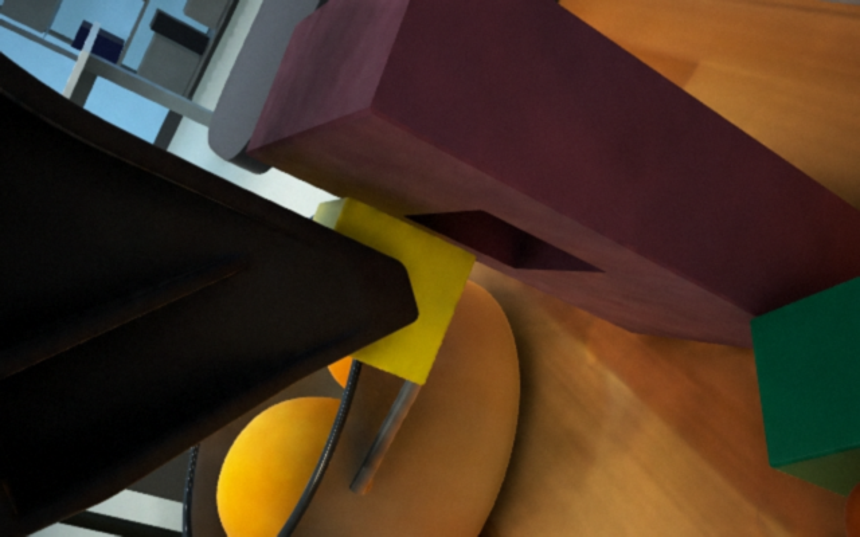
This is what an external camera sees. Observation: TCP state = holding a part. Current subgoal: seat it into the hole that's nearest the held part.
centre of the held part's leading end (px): (394, 227)
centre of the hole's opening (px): (500, 243)
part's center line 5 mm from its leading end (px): (385, 248)
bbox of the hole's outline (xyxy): [401, 209, 607, 272]
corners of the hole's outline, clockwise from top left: (401, 215), (482, 209), (607, 272), (514, 268)
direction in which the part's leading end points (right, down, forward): [0.38, -0.92, 0.09]
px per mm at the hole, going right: 4.8
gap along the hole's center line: 0.0036 m
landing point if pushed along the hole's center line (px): (400, 211)
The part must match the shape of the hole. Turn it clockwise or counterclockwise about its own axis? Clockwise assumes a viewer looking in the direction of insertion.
clockwise
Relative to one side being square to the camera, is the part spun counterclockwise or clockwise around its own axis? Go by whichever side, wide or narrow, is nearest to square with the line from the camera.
clockwise
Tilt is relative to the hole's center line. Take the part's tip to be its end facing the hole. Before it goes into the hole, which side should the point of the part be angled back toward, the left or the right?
It should be angled back toward the left.
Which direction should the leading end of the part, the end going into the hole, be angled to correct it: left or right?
left
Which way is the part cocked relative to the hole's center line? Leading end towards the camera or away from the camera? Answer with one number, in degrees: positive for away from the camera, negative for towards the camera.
-3.8
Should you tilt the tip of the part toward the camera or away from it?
away
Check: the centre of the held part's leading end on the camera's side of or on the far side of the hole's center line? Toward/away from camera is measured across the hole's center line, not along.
far side
